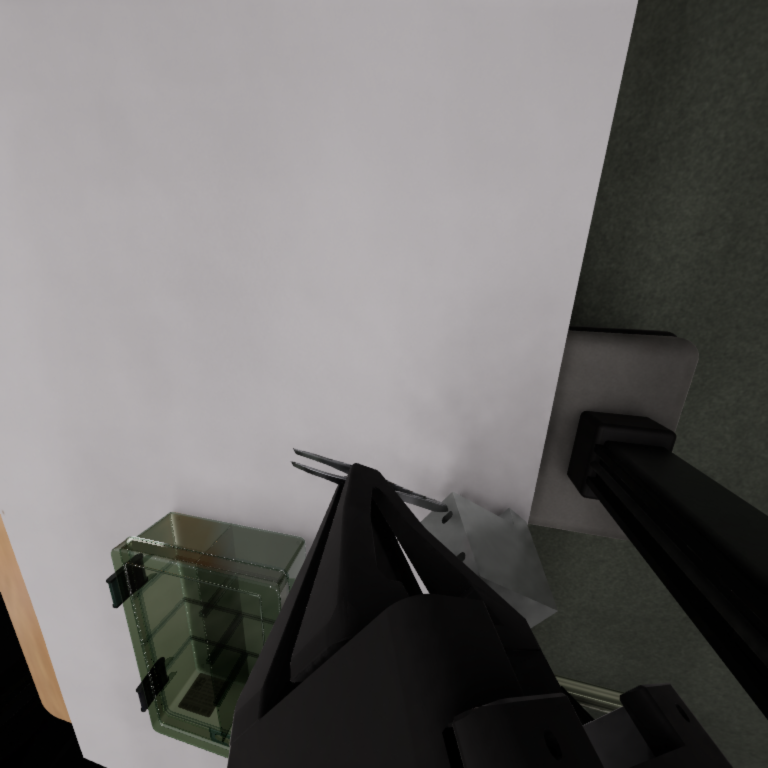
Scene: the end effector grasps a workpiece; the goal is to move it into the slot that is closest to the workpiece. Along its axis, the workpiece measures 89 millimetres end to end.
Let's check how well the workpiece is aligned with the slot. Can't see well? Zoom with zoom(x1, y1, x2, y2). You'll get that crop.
zoom(400, 460, 500, 560)
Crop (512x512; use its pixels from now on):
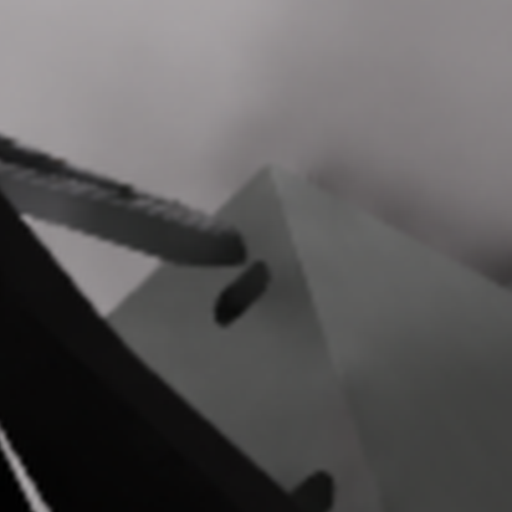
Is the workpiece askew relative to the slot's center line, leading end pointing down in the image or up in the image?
up
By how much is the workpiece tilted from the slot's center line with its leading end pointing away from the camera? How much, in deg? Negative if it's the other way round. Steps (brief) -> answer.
Leading end at [241, 256]
20 mm back along its center line: [96, 206]
If it were straight, that would be at [91, 179]
The difference has a component of 13.1 px toward the camera
At about 5.58 px/mm, that's 13.1 / 5.58 = 2.3 mm
Its back end leans asin(2.3 / 20) = 7° that way, so its leading end points away from the camera
Answer: 7
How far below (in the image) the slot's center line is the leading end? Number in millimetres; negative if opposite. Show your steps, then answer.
Leading end at [241, 256], slot at [241, 293]
Gap along the axis ≈ 1.0 mm
Pushed straight in, it lands at [248, 259]
Its miss has a component of 34.1 px up in the image
Scale that way ≈ 10.15 px/mm
Offset = 34.1 / 10.15 = 3.4 mm
Answer: -3.4
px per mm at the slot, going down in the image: 10.2
